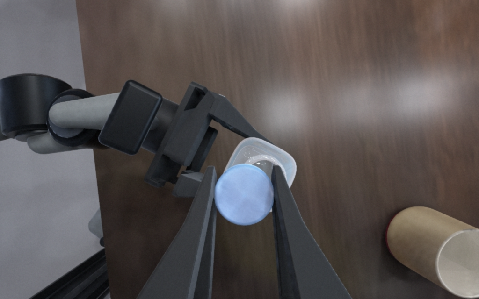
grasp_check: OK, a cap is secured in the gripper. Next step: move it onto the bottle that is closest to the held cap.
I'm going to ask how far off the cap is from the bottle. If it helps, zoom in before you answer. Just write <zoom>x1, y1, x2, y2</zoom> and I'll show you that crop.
<zoom>150, 90, 310, 250</zoom>
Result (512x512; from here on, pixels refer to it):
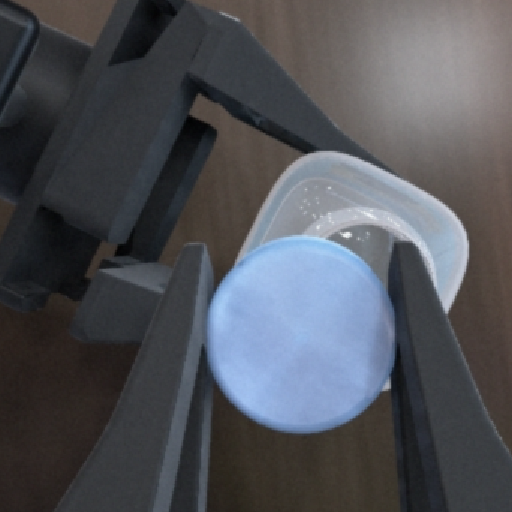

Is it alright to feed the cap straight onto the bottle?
No. Shift the cap 13 mm to the right and 4 mm toward the top of the picture. Then slide it straight on.

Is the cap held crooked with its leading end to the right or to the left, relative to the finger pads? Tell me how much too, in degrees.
0°
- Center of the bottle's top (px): (368, 290)
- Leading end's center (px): (301, 322)
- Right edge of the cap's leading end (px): (389, 322)
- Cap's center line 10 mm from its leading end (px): (301, 332)
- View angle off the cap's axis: 9°

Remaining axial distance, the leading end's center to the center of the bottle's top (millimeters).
Unclear from nearly end-on: about 0 to 16 mm. A side view would settle it.
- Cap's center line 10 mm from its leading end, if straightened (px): (302, 331)
